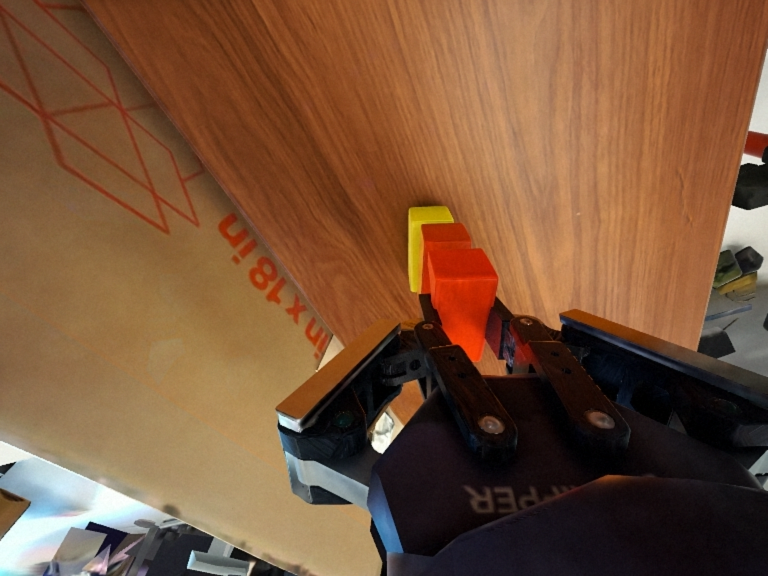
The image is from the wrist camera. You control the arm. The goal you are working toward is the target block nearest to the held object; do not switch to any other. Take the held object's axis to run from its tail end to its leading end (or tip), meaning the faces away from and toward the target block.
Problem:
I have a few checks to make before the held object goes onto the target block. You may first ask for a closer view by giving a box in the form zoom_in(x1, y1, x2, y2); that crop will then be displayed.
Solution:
zoom_in(360, 170, 510, 320)
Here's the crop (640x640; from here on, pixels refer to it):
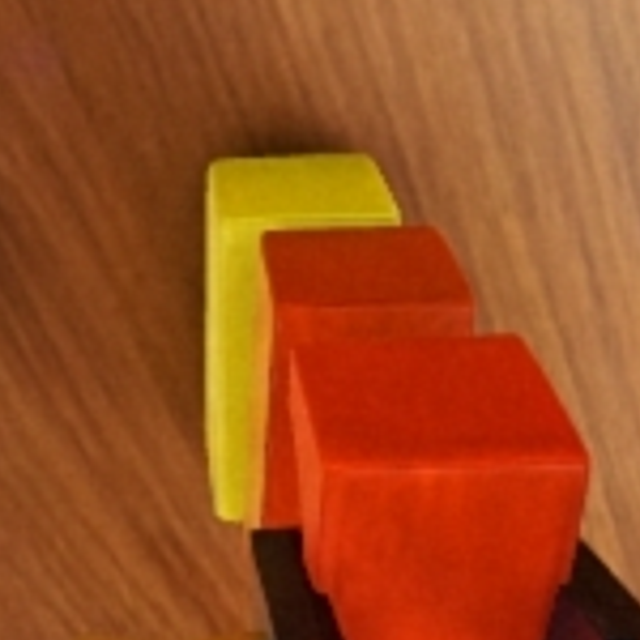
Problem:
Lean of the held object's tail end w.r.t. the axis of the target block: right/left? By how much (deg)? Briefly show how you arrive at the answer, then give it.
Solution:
Leading end at (385, 520)
20 mm back along its center line: (414, 615)
If it were straight, that would be at (413, 613)
The difference has a component of 0.2 px left
At about 8.04 px/mm, that's 0.2 / 8.04 = 0.0 mm
Its tail end leans asin(0.0 / 20) = 0° that way
Final answer: 0°
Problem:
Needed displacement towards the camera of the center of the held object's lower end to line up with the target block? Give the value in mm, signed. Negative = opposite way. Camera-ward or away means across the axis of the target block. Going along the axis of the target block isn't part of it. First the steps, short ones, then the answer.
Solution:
Leading end at (385, 520), target block at (357, 480)
Gap along the axis ≈ 15.9 mm
Pushed straight on, it lands at (367, 458)
Its miss has a component of 18.1 px towards the camera
Scale that way ≈ 5.38 px/mm
Offset = 18.1 / 5.38 = 3.4 mm
Final answer: -3.4
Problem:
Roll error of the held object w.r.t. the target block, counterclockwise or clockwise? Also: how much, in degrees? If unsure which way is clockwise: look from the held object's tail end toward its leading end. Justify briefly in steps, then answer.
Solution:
Across its leading end, its midline runs from (281, 525) to (490, 516)
Matched to the target block, that would run from (281, 523) to (490, 518)
So it's rolled about 1° counterclockwise
Final answer: Counterclockwise, 1°
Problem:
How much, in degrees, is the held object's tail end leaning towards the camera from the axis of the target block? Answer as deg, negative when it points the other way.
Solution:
-1
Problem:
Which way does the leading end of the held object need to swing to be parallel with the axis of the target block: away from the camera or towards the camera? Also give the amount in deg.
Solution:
Away, 1°
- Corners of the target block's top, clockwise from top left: (270, 303), (482, 298), (430, 627), (254, 631)
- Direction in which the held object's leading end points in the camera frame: [0.00, -0.59, 0.81]
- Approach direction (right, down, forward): [0.01, -0.58, 0.82]
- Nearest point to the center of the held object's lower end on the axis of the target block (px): (375, 543)
